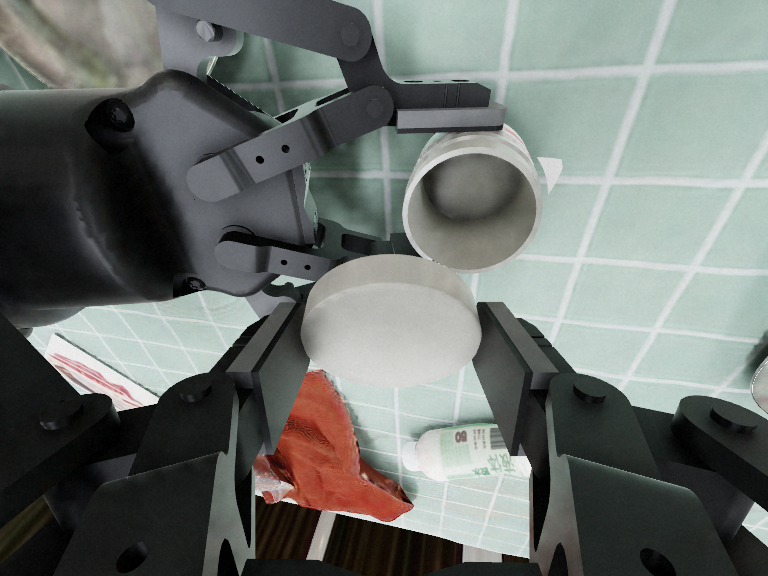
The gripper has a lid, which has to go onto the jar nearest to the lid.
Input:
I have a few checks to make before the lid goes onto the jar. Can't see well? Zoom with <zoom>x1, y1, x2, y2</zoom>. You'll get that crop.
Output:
<zoom>270, 20, 640, 390</zoom>
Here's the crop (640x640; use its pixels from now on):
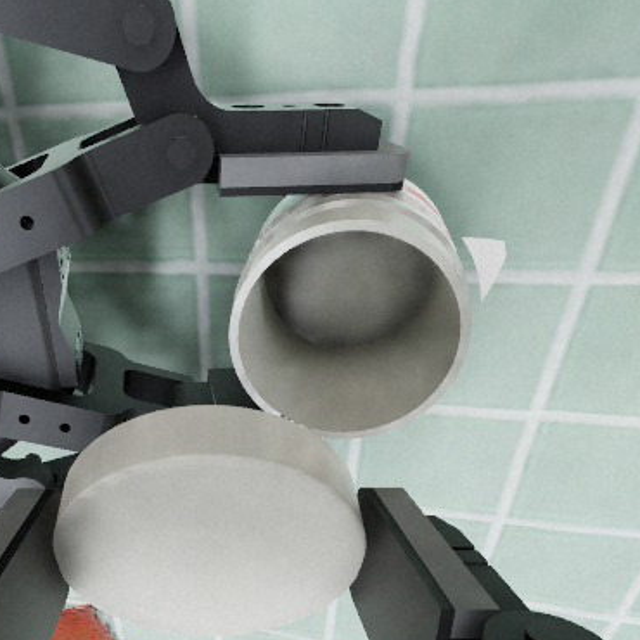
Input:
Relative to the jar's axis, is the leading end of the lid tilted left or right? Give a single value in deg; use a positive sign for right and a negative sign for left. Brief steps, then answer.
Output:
Leading end at [208, 512]
10 mm back along its center line: [208, 558]
If it were straight, that would be at [196, 551]
The difference has a component of 12.5 px right
At about 5.8 px/mm, that's 12.5 / 5.8 = 2.2 mm
Its tail end leans asin(2.2 / 10) = 13° that way, so its leading end points left
So: -13
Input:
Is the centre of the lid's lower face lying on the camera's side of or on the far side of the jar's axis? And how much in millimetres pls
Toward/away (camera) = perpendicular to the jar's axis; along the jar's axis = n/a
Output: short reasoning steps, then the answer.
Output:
Leading end at [208, 512], jar at [343, 342]
Gap along the axis ≈ 30.5 mm
Pushed straight on, it lands at [235, 424]
Its miss has a component of 99.2 px away from the camera
Scale that way ≈ 4.18 px/mm
Offset = 99.2 / 4.18 = 23.7 mm
So: 23.7 mm to the far side
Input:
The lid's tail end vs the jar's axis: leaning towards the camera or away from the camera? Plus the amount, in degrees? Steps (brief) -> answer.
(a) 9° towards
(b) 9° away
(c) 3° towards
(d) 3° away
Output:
If it were straight, the lid would be seen about 43° from end-on
It's seen about 52° from end-on
Its tail end leans 52 - 43 = 9° away from the camera, so its leading end points towards the camera
So: b
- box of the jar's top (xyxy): [229, 219, 472, 439]
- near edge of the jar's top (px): [375, 219]
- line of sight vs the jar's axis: 24°
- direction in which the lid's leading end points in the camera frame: [0.01, -0.73, 0.69]
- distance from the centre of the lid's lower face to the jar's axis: 30.3 mm
